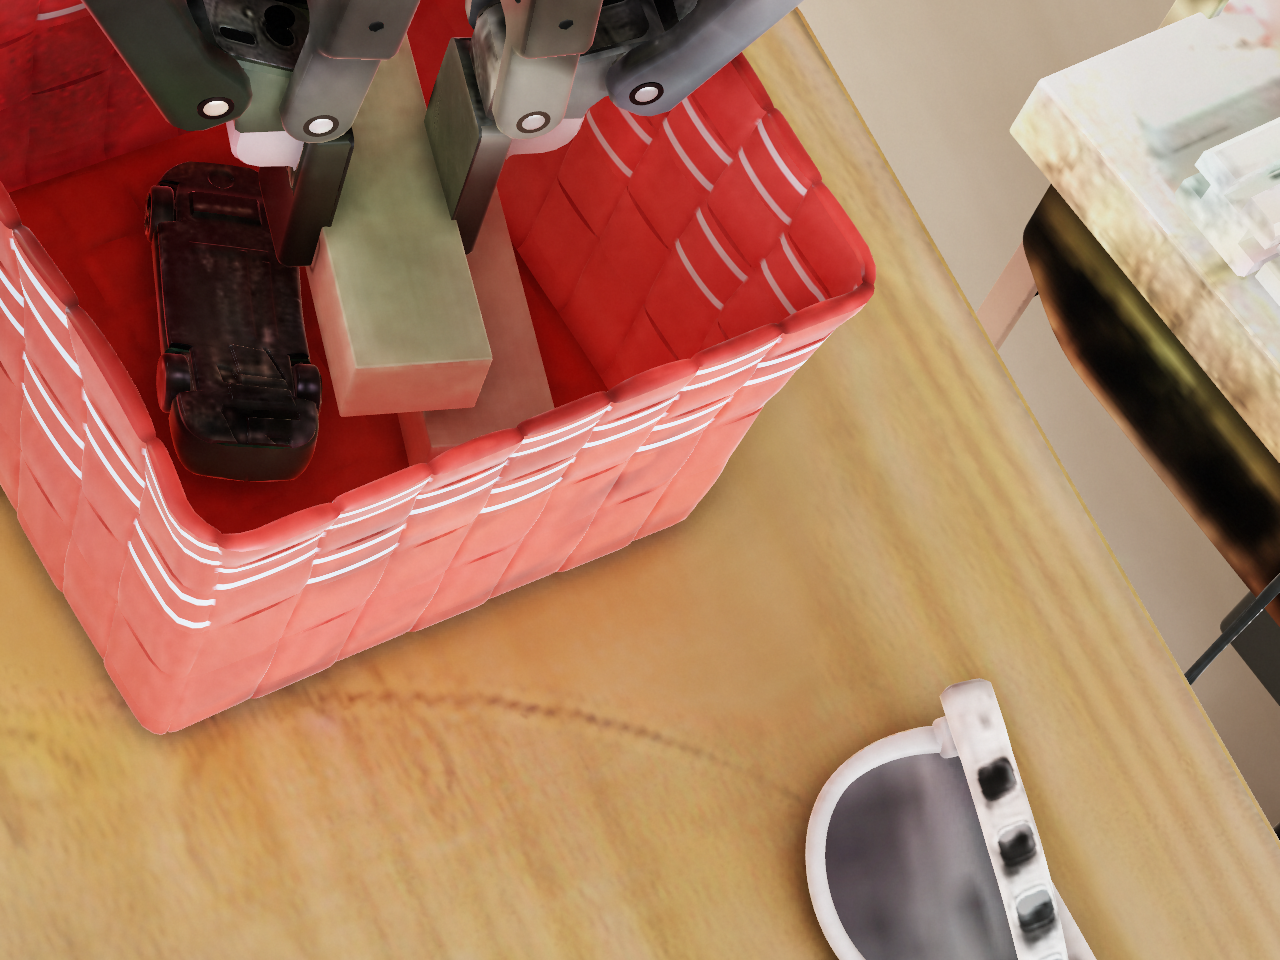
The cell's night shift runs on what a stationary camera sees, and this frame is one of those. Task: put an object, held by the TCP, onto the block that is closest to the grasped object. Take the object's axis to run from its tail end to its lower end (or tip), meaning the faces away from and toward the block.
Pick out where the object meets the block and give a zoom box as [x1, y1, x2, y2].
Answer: [10, 0, 690, 680]
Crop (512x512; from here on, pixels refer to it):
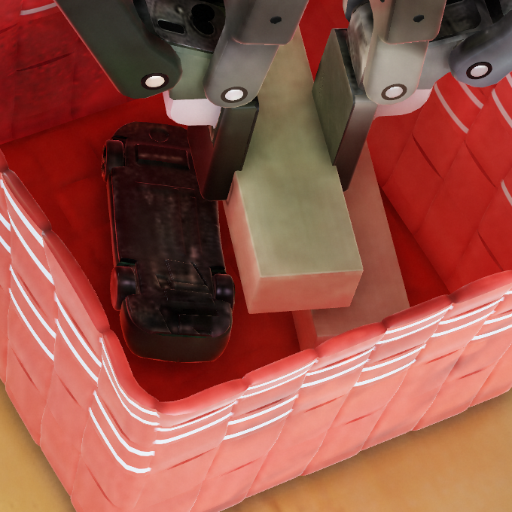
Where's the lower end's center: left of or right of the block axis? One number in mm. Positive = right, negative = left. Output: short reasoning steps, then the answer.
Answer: Lower end at (266, 176), block at (335, 205)
Gap along the axis ≈ 18.2 mm
Pushed straight on, it lands at (252, 220)
Its miss has a component of 73.6 px left
Scale that way ≈ 4.1 px/mm
Offset = 73.6 / 4.1 = 18.0 mm
Answer: -18.0
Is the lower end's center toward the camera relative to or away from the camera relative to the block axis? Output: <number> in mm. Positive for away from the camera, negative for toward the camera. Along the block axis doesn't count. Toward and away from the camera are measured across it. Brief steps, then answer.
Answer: Lower end at (266, 176), block at (335, 205)
Gap along the axis ≈ 18.2 mm
Pushed straight on, it lands at (252, 220)
Its miss has a component of 42.3 px toward the camera
Scale that way ≈ 3.25 px/mm
Offset = 42.3 / 3.25 = 13.0 mm
Answer: -13.0
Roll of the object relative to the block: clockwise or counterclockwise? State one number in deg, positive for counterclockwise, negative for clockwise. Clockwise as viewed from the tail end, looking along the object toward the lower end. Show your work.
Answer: Across its lower end, its midline runs from (216, 179) to (315, 174)
Matched to the block, that would run from (216, 178) to (315, 174)
So it's rolled about 1° counterclockwise
Answer: +1
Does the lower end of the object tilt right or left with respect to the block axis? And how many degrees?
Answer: 1° right
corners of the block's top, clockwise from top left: (256, 86), (353, 84), (418, 331), (315, 337)
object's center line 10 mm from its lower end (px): (274, 151)
